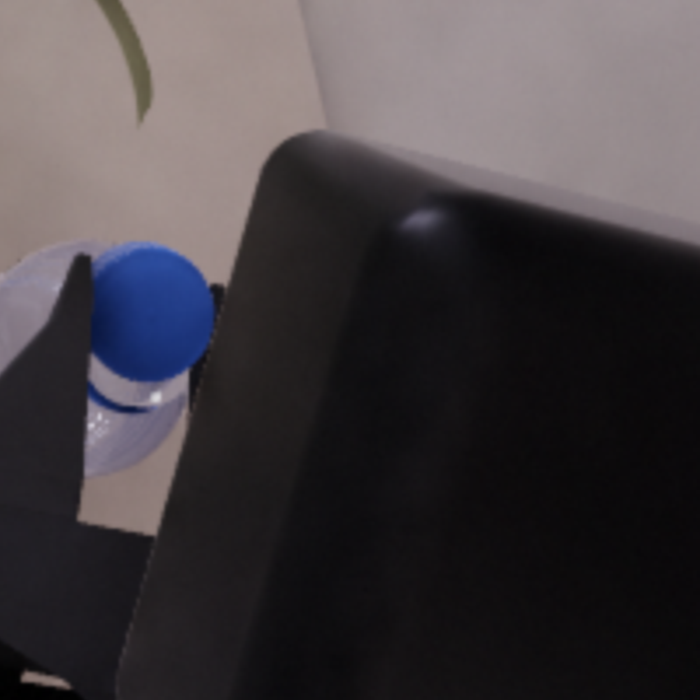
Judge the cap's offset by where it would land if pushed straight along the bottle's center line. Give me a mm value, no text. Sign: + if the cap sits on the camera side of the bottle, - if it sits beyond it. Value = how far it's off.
3

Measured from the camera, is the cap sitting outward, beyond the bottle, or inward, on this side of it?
Inward

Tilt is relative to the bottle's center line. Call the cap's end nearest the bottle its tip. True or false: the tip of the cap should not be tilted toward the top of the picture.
True

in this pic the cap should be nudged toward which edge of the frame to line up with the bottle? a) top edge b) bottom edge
b

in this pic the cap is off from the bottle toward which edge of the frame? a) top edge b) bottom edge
a

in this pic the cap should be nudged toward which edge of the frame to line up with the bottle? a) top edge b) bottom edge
b

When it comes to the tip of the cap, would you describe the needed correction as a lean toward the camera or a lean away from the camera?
Toward
